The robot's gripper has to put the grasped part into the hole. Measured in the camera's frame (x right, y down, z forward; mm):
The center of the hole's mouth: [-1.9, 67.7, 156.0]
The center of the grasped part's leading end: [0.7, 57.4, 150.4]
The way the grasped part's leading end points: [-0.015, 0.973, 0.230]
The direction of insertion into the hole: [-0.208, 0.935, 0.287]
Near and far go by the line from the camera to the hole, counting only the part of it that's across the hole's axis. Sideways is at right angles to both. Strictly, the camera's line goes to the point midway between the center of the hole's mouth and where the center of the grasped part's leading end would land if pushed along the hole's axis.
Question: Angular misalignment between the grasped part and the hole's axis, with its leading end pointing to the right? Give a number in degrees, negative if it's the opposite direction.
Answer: 11.6
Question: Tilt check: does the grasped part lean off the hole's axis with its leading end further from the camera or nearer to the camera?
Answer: Nearer
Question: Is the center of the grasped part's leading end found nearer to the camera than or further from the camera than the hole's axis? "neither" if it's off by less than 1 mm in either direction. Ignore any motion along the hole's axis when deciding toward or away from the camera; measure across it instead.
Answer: Nearer
